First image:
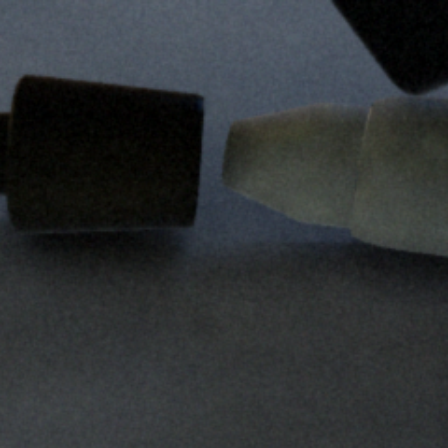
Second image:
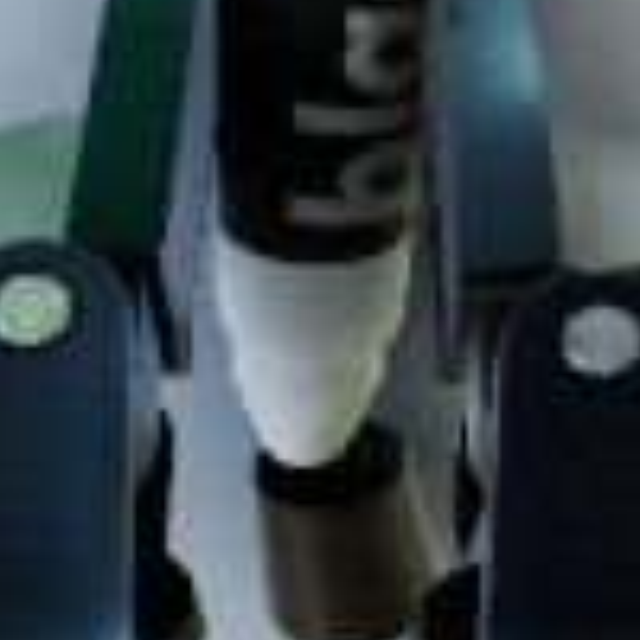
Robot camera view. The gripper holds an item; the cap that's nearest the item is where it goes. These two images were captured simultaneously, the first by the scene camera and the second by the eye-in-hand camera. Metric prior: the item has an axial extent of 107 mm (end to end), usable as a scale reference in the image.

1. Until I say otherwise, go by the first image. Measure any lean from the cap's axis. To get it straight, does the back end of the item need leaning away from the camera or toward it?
Away from the camera
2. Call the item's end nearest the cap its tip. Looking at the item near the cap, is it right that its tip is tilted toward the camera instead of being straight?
No
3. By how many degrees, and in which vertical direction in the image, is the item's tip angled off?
4° up
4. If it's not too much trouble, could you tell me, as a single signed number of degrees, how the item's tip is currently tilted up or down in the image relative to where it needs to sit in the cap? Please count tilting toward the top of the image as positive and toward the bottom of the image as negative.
+4°
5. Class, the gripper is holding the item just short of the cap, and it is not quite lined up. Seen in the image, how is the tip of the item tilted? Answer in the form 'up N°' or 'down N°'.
up 4°
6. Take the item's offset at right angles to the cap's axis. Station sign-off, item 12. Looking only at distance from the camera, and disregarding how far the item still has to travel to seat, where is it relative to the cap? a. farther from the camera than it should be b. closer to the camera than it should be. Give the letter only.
a
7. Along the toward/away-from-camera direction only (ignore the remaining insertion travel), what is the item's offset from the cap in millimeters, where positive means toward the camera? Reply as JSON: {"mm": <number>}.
{"mm": -1.6}
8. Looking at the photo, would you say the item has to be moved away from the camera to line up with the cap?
No
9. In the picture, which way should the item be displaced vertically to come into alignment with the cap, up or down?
Down
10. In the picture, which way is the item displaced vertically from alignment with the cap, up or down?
Up
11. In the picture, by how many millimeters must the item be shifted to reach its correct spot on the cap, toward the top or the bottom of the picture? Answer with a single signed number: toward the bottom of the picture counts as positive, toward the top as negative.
+1.1 mm
